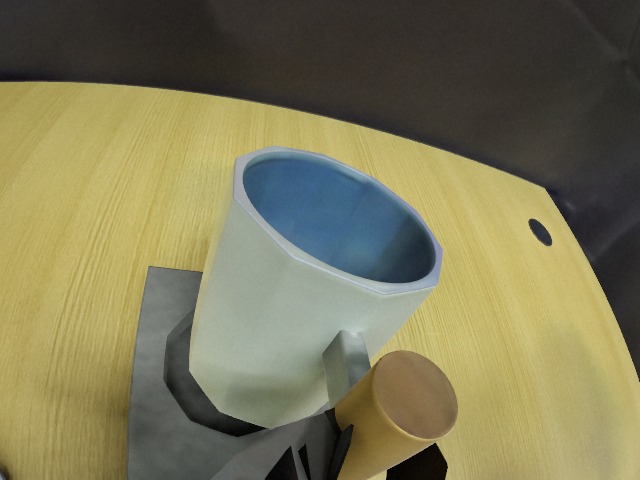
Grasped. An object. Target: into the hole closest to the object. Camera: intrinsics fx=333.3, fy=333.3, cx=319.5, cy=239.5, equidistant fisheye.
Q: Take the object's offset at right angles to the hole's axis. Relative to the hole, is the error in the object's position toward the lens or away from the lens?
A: Away from the lens

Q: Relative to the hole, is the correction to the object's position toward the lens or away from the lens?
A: Toward the lens

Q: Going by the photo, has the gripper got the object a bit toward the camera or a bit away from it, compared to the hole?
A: A bit away from the camera, 4 mm.

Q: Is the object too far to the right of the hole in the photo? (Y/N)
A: Y

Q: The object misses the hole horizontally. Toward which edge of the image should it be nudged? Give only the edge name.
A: left

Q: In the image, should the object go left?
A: Yes

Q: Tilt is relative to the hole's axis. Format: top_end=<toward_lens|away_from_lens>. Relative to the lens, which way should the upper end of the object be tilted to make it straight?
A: top_end=toward_lens
